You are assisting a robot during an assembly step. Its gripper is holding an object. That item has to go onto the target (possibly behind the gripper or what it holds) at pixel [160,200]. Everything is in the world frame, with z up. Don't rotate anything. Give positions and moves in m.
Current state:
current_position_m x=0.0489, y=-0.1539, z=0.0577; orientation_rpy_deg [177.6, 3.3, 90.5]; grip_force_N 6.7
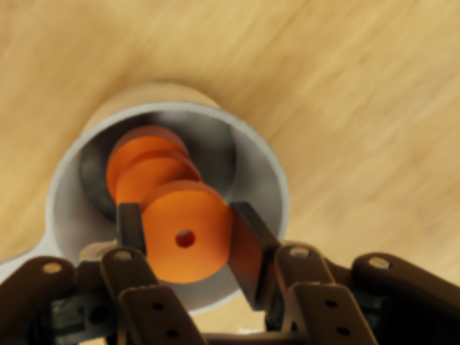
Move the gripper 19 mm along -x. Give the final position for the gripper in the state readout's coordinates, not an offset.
x=0.0299, y=-0.1539, z=0.0577
